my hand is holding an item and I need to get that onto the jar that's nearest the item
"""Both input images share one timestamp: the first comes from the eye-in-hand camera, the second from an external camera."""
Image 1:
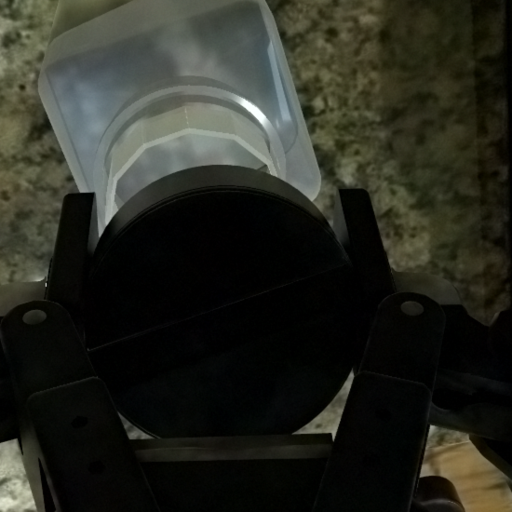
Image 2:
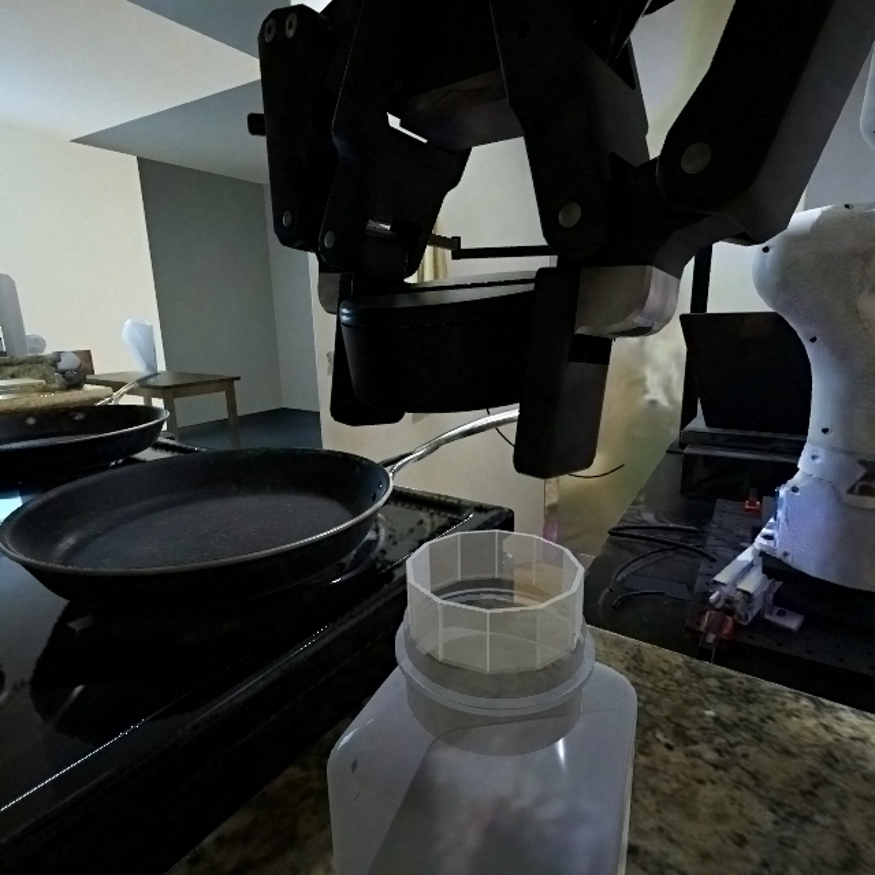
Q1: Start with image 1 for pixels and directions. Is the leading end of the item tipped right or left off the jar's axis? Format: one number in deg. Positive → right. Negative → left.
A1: 0

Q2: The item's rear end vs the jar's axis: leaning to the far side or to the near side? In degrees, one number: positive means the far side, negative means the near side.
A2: -10

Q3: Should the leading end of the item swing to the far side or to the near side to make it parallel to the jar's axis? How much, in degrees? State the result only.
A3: Near side, 10°

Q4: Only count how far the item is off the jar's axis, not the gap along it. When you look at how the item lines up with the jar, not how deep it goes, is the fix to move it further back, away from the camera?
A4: Yes

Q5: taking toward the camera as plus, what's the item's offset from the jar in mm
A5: +8.5 mm

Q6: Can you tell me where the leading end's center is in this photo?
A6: [217, 287]

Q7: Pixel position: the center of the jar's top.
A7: [196, 212]

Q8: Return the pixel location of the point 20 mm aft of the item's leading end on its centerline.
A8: [224, 328]

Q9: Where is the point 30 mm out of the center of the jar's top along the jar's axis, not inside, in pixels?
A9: [205, 271]

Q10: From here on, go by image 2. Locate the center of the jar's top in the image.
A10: [493, 564]

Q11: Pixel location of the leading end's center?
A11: [467, 376]

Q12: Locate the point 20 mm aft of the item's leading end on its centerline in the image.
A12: [458, 288]

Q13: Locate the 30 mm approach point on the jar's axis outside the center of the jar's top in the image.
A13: [493, 455]

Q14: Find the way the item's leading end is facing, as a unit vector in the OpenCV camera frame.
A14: [0.12, 0.92, 0.36]

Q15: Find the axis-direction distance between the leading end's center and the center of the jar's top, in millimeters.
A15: 51.0 mm

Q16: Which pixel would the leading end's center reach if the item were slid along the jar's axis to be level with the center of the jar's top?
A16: [469, 574]

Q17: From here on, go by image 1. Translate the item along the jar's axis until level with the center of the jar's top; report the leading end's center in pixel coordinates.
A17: [200, 181]

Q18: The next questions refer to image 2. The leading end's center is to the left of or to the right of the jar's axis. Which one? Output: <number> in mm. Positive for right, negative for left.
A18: -6.3

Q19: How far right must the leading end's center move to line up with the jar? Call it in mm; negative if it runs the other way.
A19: 6.3
